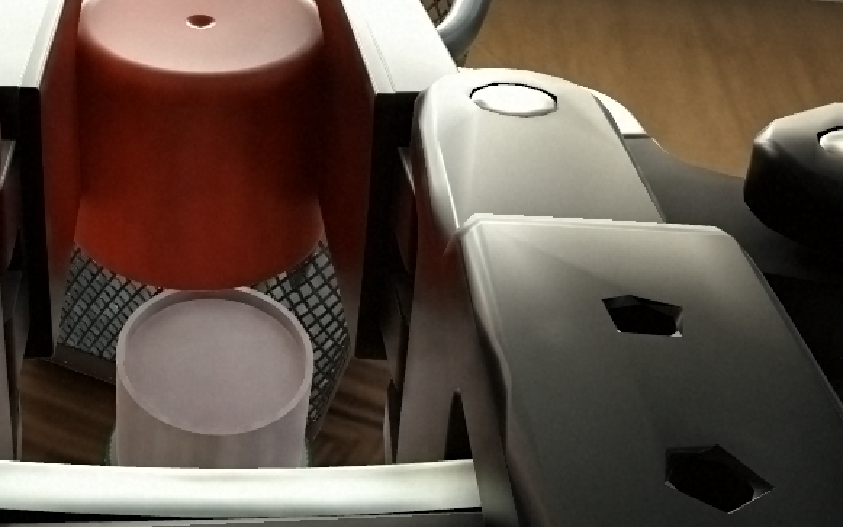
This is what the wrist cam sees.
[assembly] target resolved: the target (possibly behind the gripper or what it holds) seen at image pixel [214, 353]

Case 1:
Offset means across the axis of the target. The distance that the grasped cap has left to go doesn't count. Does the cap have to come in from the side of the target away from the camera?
No
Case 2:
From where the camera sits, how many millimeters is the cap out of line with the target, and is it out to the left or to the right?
2.9 mm, to the left
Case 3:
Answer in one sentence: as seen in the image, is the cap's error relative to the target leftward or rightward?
Its error is leftward.
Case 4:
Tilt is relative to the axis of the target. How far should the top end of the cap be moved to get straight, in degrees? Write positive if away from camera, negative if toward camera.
-8°
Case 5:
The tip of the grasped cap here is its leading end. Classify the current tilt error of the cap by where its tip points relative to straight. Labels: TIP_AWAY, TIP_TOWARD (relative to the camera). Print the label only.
TIP_TOWARD
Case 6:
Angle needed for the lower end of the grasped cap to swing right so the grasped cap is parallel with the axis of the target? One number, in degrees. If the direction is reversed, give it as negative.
-1
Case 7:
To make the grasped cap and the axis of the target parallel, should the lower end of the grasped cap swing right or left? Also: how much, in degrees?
1° left
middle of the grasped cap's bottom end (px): (195, 212)
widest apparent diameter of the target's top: 199 px
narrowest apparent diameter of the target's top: 152 px
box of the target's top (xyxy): [115, 281, 314, 435]
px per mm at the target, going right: 8.5
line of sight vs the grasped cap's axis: 55°
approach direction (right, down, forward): [-0.02, 0.77, 0.64]
